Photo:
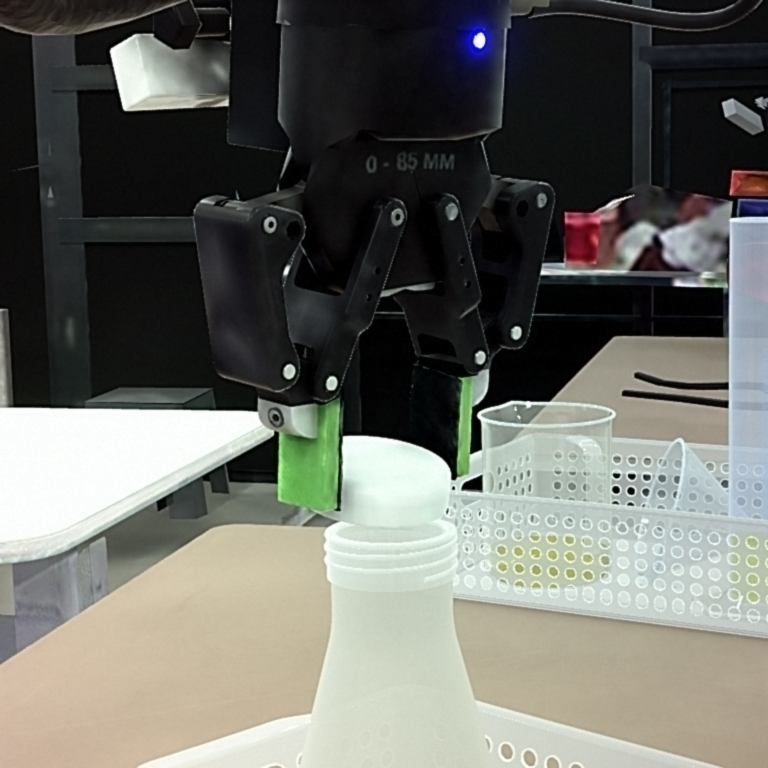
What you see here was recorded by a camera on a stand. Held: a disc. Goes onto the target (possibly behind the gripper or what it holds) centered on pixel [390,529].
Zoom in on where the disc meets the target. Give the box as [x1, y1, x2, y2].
[220, 360, 510, 650]
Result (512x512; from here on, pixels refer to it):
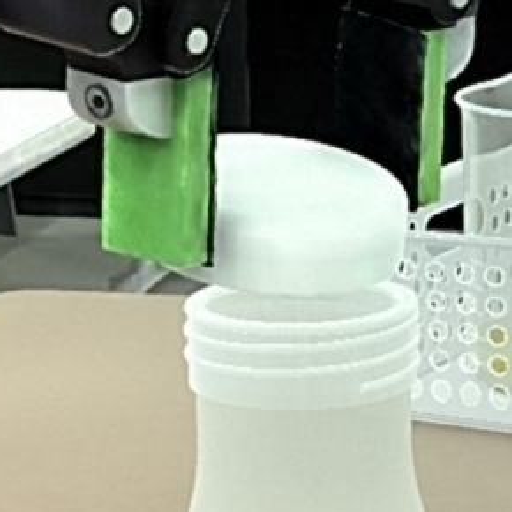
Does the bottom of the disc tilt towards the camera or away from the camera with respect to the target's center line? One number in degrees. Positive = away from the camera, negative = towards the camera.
9
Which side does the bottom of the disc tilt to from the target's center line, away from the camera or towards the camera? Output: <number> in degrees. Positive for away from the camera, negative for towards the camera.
9
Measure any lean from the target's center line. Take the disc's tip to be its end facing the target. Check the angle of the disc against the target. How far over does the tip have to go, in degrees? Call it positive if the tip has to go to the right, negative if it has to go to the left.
+7°
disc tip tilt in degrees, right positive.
-7
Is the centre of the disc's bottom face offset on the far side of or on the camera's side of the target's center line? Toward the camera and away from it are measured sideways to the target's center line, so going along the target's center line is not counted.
Far side
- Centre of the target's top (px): (301, 298)
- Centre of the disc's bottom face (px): (268, 245)
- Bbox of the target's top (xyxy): [184, 272, 418, 327]
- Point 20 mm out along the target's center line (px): (299, 197)
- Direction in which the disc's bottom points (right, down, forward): [-0.11, 0.95, 0.30]
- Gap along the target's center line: 8.2 mm
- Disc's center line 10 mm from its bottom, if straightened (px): (266, 195)
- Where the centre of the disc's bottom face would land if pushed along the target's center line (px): (269, 286)
